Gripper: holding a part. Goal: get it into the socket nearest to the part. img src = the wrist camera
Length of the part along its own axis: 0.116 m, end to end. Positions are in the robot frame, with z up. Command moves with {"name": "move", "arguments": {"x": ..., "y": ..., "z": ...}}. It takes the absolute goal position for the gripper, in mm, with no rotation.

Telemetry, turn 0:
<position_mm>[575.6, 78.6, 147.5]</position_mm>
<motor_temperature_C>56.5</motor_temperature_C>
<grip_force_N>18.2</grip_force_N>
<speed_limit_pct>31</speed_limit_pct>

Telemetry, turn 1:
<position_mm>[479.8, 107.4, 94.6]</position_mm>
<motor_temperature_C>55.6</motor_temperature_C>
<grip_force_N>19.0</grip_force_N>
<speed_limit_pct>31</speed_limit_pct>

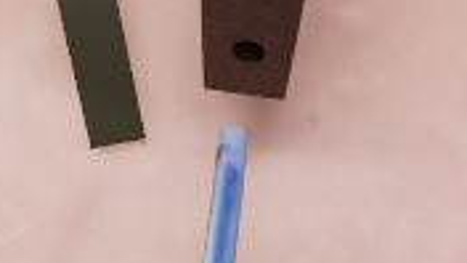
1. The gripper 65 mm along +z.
{"name": "move", "arguments": {"x": 479.8, "y": 107.4, "z": 159.6}}
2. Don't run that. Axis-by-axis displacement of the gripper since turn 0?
[-95.8, 28.8, -52.9]
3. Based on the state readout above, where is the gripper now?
[479.8, 107.4, 94.6]
